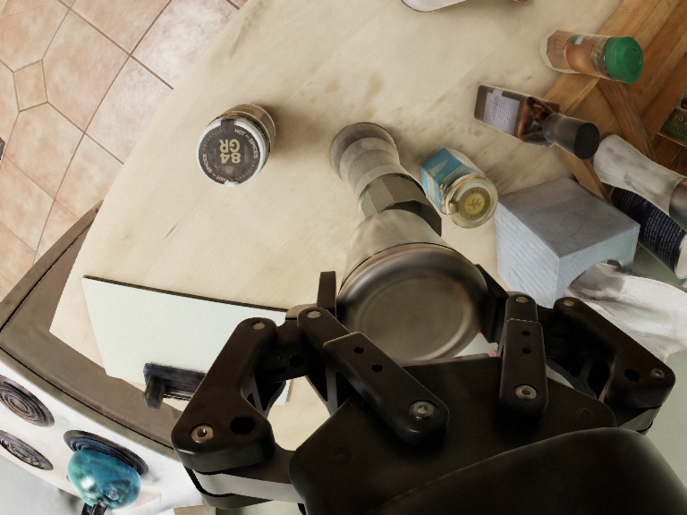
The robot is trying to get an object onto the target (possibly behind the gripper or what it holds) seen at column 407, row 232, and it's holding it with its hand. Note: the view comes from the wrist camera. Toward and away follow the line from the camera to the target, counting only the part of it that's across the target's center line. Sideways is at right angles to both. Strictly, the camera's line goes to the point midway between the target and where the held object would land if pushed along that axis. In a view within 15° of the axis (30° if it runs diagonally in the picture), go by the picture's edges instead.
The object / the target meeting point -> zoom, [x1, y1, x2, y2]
[290, 170, 500, 380]
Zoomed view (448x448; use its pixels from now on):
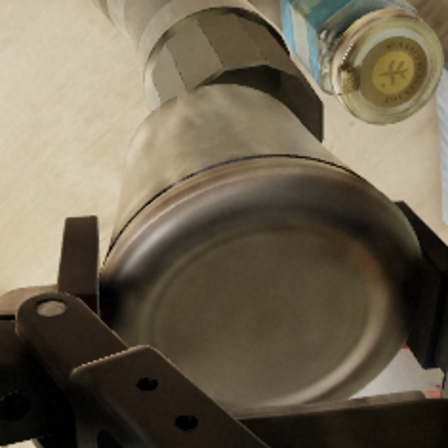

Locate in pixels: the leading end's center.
[217, 171]

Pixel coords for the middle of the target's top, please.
[249, 134]

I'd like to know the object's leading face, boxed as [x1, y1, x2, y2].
[122, 83, 310, 249]

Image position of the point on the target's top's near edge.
[218, 68]

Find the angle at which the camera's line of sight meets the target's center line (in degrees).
32

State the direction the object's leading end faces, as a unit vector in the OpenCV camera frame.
[-0.04, -0.49, 0.87]

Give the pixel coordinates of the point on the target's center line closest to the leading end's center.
[260, 153]

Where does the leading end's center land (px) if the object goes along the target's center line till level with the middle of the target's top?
[208, 151]

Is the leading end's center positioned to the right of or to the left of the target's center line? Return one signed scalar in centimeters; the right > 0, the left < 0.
-1.2

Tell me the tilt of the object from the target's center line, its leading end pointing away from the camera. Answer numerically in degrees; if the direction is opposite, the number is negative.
4

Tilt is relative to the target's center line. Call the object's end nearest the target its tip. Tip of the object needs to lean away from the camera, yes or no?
No

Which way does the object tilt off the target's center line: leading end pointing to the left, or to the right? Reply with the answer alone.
right

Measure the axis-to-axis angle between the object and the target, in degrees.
5
